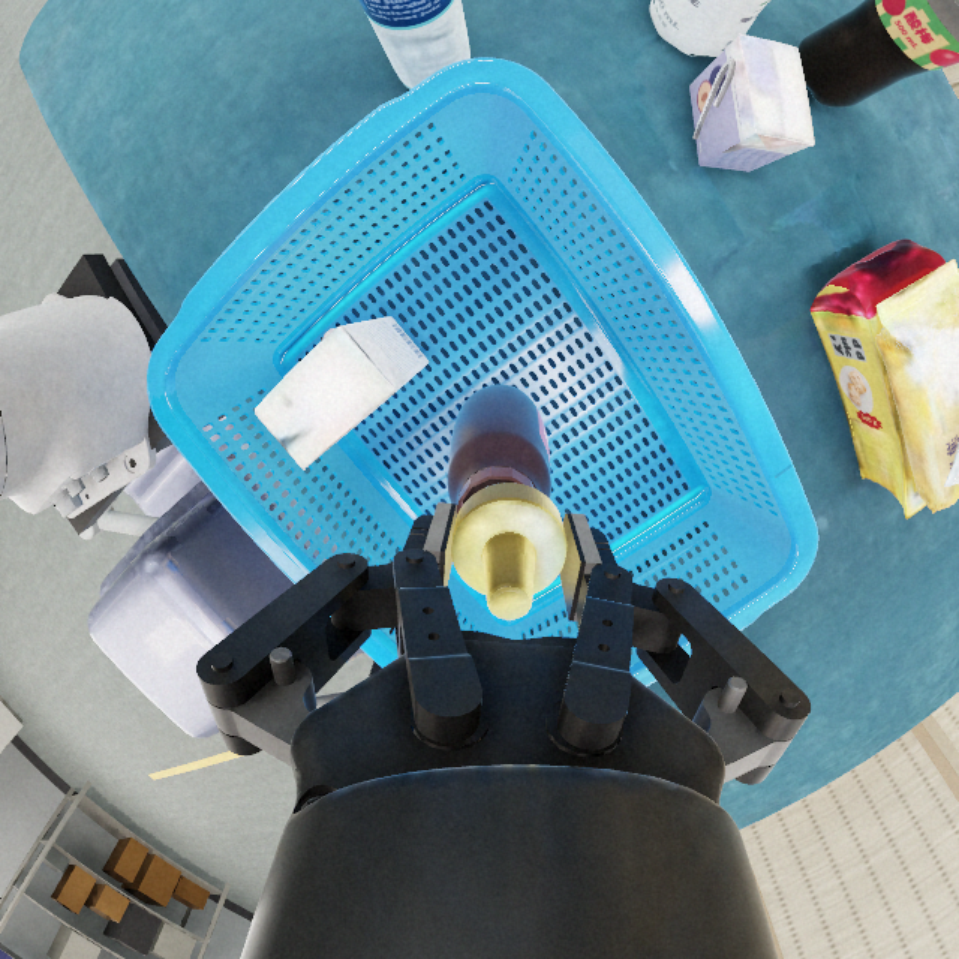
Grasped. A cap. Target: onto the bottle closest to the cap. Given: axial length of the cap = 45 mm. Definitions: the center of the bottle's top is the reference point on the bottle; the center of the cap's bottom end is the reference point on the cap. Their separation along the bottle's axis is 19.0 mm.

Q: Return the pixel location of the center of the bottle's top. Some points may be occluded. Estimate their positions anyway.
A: (498, 514)
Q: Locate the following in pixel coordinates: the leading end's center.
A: (508, 533)
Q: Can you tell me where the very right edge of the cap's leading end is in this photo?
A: (562, 533)
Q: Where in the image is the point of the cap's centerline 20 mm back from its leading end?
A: (509, 560)
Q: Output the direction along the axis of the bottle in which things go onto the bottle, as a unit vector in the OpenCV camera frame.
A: [0.05, -0.36, 0.93]
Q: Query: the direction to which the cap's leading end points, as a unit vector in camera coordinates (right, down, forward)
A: [0.05, -0.36, 0.93]
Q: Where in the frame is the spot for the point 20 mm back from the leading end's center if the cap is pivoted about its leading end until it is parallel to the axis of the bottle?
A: (509, 560)
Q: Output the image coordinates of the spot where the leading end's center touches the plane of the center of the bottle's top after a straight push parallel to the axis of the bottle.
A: (508, 511)
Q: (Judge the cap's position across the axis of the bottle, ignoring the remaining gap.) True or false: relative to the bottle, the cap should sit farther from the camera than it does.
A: True
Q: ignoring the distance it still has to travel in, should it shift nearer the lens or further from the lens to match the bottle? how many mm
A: further from the lens, 2 mm
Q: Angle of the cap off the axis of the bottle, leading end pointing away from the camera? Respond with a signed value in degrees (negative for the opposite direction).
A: 0
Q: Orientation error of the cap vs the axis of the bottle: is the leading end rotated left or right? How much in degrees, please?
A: 0°
